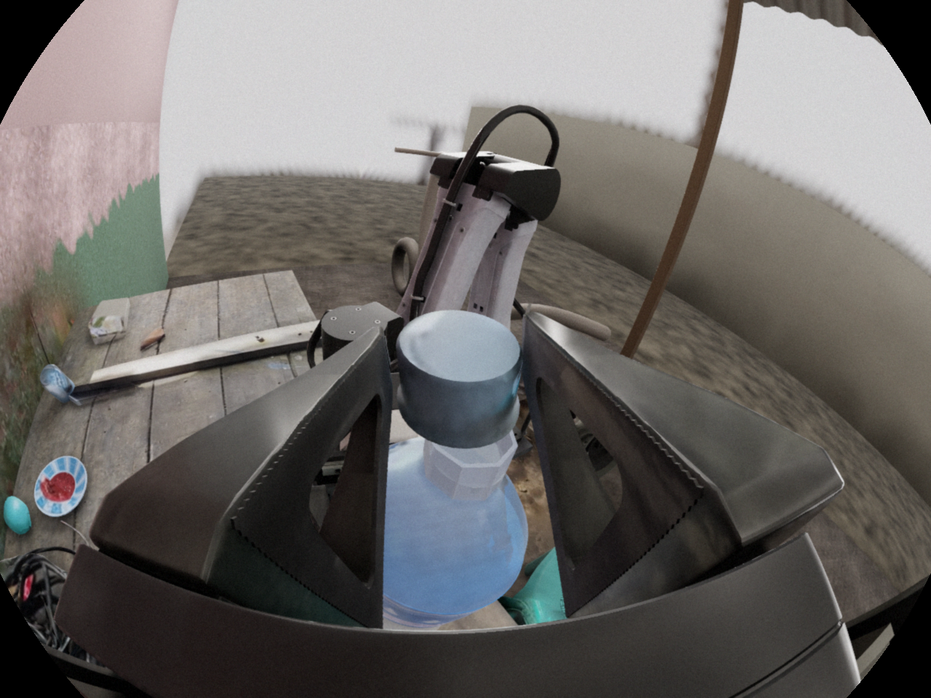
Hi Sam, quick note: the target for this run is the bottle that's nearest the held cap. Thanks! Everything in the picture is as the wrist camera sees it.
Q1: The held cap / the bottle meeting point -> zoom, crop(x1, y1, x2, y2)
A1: crop(320, 240, 590, 510)
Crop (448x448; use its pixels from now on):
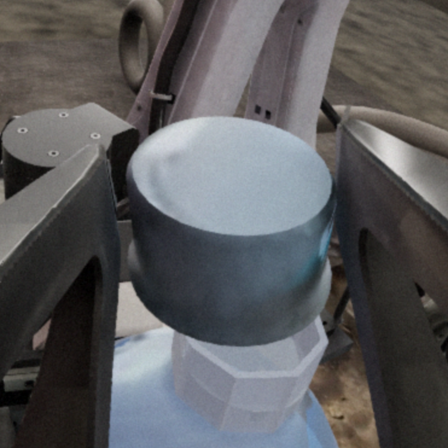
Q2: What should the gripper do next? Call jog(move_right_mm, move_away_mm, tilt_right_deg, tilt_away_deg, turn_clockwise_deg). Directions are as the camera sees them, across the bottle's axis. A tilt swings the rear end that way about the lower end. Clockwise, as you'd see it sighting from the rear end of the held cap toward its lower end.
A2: jog(7.0, 2.4, 5, 6, 0)
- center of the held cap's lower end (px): (229, 267)
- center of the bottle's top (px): (256, 320)
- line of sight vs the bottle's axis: 45.3°
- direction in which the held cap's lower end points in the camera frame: [-0.09, 0.79, 0.61]
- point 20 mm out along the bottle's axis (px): (282, 236)
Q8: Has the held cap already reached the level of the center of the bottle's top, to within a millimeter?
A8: no
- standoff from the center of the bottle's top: 12.7 mm
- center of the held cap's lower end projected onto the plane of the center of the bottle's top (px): (216, 318)
